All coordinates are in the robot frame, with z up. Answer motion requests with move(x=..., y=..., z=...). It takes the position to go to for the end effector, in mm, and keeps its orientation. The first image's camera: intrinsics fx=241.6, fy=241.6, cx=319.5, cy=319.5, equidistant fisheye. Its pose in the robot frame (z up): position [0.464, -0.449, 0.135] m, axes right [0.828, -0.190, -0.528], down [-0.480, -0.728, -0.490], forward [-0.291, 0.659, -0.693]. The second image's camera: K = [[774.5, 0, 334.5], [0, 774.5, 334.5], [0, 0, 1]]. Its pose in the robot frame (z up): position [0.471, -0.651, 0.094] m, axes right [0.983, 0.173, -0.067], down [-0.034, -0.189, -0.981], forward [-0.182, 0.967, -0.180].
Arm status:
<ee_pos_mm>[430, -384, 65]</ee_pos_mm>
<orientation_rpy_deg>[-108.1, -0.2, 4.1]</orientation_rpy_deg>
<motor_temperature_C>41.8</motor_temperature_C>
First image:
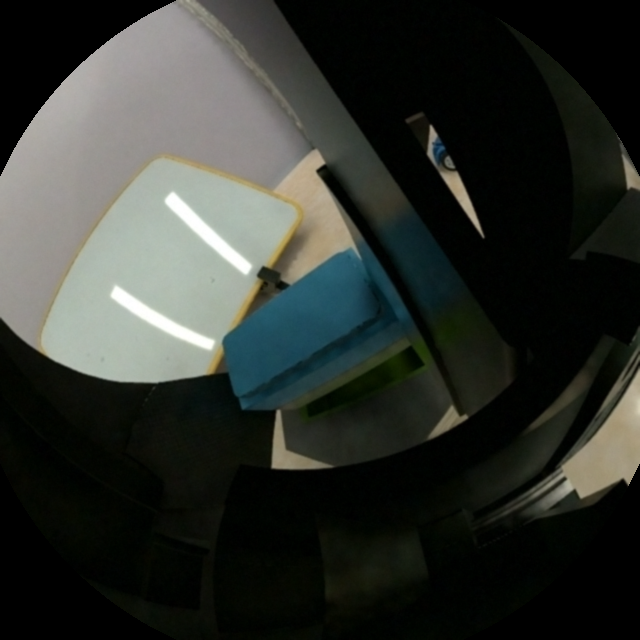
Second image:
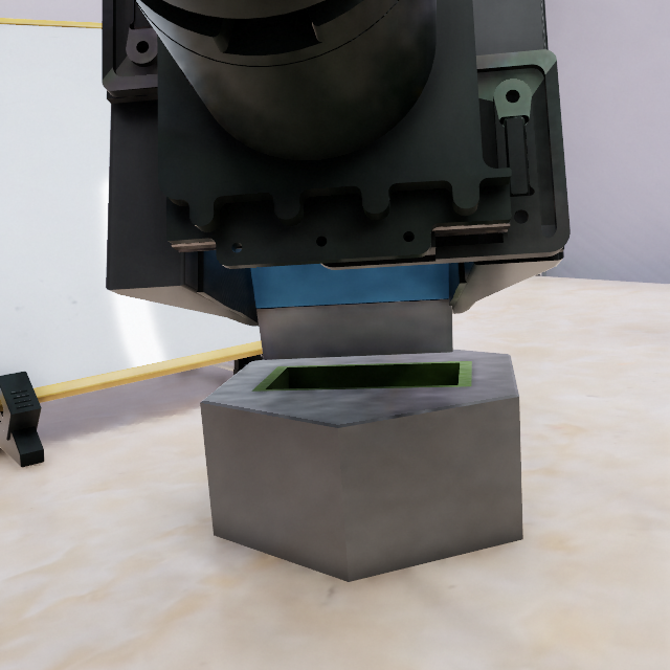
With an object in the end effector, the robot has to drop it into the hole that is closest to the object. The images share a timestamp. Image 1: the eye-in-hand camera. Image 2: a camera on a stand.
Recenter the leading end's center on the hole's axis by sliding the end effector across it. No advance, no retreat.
move(x=432, y=-388, z=65)
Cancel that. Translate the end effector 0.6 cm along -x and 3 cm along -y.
move(x=424, y=-414, z=65)
